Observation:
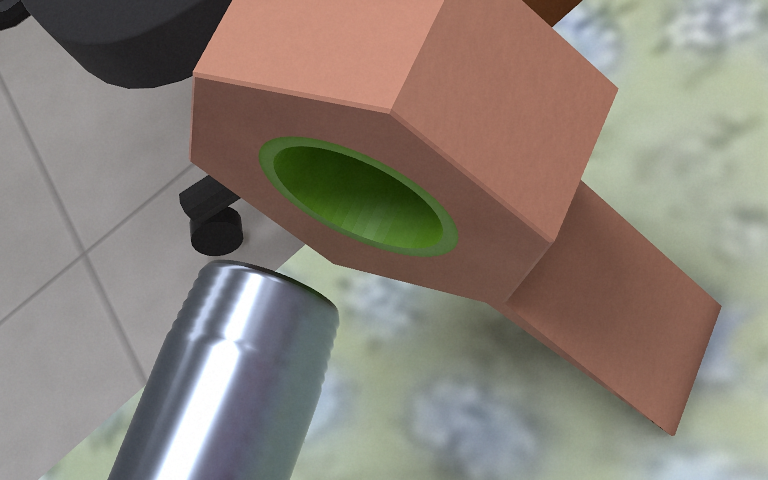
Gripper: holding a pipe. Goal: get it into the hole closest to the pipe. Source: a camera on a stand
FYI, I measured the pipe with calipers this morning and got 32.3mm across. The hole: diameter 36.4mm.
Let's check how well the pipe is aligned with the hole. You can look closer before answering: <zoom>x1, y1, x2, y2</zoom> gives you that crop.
<zoom>0, 40, 440, 480</zoom>
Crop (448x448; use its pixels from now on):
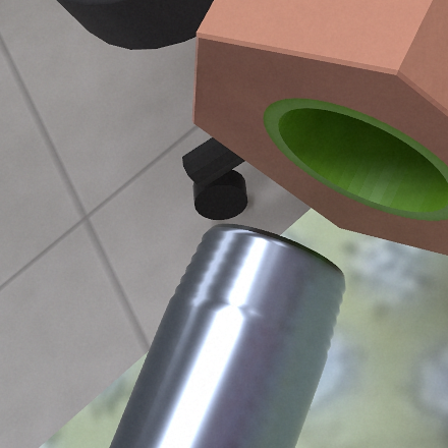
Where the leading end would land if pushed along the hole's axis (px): (321,167)
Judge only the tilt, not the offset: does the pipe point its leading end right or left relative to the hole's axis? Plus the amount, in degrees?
Left, 5°
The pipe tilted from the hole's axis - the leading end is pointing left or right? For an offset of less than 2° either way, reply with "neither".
Left
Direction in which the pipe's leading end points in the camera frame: [0.32, -0.89, 0.31]
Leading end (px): (277,255)
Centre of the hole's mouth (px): (363,162)
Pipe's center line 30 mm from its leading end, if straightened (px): (209,391)
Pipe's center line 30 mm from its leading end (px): (222,398)
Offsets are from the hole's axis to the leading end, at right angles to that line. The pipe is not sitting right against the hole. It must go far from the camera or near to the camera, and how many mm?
Near to the camera, by 12.6 mm.
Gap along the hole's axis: 20.6 mm
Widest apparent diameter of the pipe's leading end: 150 px
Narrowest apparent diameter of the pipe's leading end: 38 px
